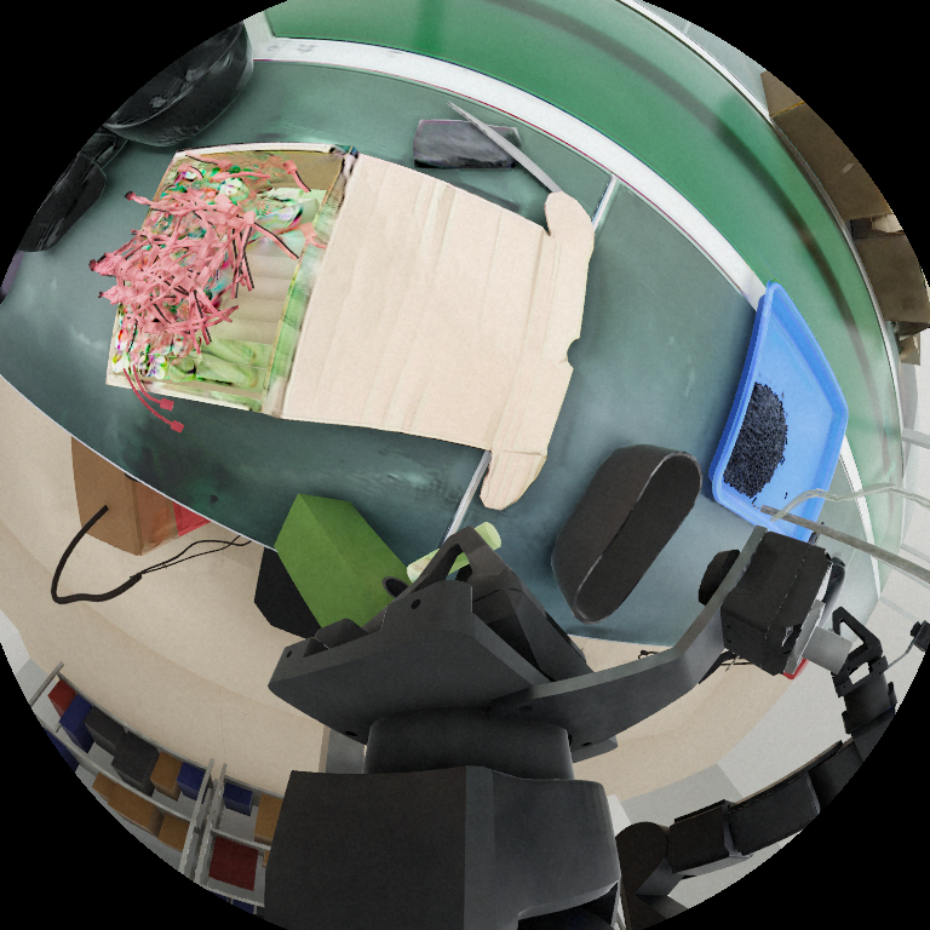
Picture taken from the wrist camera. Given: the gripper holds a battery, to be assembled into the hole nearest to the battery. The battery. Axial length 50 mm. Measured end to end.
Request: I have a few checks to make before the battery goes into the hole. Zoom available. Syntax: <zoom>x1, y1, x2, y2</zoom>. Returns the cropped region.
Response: <zoom>340, 520, 470, 650</zoom>
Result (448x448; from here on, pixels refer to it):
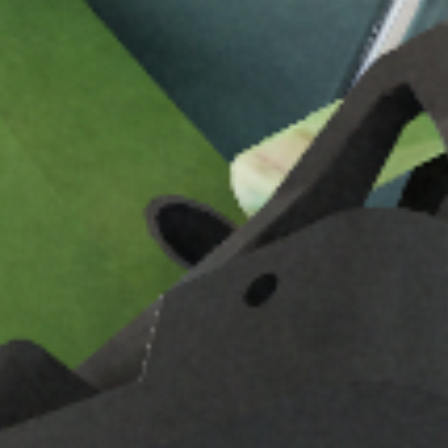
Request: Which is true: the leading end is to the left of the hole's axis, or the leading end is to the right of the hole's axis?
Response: right
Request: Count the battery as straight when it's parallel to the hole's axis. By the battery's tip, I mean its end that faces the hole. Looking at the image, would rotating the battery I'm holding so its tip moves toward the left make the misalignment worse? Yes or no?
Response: Yes
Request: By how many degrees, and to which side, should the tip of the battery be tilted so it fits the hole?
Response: 24° to the right
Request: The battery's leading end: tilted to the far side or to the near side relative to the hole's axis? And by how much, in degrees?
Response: 6° to the far side
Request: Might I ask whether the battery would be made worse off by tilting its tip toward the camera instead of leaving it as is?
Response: No
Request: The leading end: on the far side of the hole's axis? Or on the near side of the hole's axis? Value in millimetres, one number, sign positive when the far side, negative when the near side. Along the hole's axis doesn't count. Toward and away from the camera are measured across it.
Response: +4
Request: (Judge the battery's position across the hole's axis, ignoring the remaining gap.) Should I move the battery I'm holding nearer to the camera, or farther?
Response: I should move it nearer.
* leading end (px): [255, 196]
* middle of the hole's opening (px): [204, 240]
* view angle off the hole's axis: 60°
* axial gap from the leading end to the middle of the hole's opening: 10 mm
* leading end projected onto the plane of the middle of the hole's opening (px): [225, 240]
